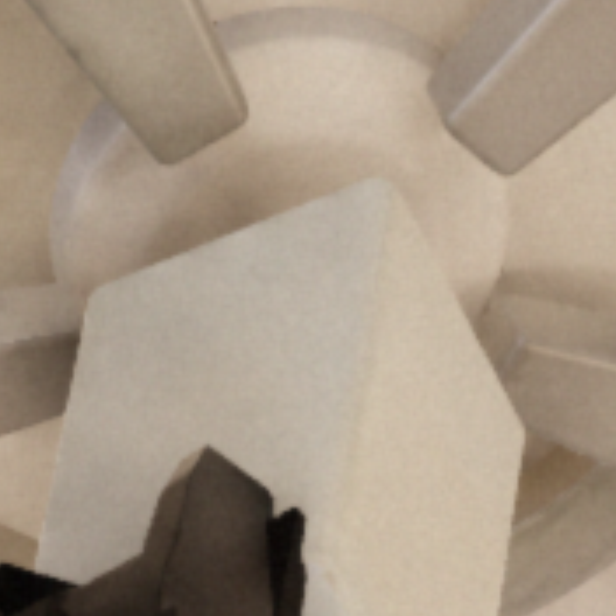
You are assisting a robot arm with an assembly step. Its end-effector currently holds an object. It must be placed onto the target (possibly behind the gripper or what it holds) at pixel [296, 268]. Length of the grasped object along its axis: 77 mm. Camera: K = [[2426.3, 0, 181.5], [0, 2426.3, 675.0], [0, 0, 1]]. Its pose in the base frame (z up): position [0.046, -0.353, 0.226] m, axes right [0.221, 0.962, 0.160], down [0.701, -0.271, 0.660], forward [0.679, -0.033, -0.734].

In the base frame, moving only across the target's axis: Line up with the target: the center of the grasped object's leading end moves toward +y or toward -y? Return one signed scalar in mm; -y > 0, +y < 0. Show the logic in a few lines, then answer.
Move to the right ≈ 2.2 mm, along [-0.09, 1.00, 0.00]
Move further from the camera ≈ 1.4 mm, along [1.00, 0.09, 0.00]
y: 2.2 × 1.0 + 1.4 × 0.09 = 2.3 mm
Final answer: -2.3
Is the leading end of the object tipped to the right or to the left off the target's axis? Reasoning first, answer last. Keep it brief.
Leading end at [308, 367]
20 mm back along its center line: [287, 486]
If it were straight, that would be at [351, 489]
The difference has a component of 59.3 px to the left
At about 10.81 px/mm, that's 59.3 / 10.81 = 5.5 mm
Its back end leans asin(5.5 / 20) = 16° that way, so its leading end points to the right
Final answer: Right
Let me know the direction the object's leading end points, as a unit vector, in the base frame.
[0.08, 0.28, -0.96]
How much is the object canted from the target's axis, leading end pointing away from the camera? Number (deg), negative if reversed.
6
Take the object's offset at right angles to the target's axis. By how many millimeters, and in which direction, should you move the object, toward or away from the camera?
1.4 mm away from the camera
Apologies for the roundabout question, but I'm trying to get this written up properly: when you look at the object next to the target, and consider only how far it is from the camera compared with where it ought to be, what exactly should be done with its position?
Move it farther from the camera
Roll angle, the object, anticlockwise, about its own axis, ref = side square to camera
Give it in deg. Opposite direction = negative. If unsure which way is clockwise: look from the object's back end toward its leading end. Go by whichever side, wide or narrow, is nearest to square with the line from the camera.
35
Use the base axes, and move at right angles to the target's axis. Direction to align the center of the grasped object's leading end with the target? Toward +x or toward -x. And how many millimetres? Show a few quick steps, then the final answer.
Move to the right ≈ 2.2 mm, along [-0.09, 1.00, 0.00]
Move further from the camera ≈ 1.4 mm, along [1.00, 0.09, 0.00]
x: 2.2 × -0.09 + 1.4 × 1.0 = 1.2 mm
Final answer: +x, 1.2 mm
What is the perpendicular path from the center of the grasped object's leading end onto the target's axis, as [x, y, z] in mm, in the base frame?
[1.1, 2.4, 0.0]
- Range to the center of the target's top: 25.8 cm
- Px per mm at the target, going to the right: 9.6
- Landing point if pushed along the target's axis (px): [272, 265]
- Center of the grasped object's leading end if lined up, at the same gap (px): [333, 369]
